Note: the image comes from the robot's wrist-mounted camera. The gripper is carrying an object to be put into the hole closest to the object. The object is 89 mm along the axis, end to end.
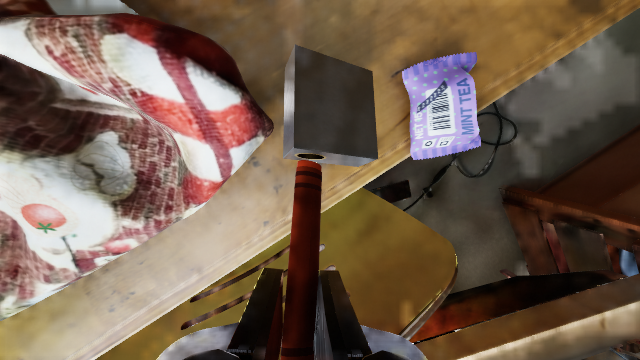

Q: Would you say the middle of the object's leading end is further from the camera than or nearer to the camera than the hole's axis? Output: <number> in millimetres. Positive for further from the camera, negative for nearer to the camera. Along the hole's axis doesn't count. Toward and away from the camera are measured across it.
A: -3
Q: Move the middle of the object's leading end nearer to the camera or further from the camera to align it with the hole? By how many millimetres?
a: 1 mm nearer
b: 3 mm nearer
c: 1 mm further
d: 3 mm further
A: d
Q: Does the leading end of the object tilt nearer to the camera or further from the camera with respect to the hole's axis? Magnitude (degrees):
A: further, 11 degrees
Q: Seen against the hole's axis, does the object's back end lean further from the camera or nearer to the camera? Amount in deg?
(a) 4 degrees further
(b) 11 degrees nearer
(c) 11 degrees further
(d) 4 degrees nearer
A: b
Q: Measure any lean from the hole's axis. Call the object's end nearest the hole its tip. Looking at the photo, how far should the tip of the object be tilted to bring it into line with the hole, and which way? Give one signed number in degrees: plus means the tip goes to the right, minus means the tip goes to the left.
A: -3°
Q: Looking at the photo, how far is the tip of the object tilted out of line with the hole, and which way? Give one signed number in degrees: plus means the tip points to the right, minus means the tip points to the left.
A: 3°
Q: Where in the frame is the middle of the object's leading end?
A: (309, 163)
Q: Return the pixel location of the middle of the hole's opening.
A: (310, 156)
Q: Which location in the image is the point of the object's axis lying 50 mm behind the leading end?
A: (302, 292)
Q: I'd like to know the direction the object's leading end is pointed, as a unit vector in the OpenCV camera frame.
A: [0.03, -0.92, 0.38]
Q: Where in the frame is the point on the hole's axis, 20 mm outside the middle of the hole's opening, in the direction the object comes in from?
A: (311, 200)
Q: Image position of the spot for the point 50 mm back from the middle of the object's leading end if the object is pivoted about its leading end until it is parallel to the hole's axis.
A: (310, 287)
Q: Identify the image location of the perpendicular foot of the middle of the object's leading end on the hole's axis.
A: (310, 165)
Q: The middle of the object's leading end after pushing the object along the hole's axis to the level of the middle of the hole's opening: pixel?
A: (309, 154)
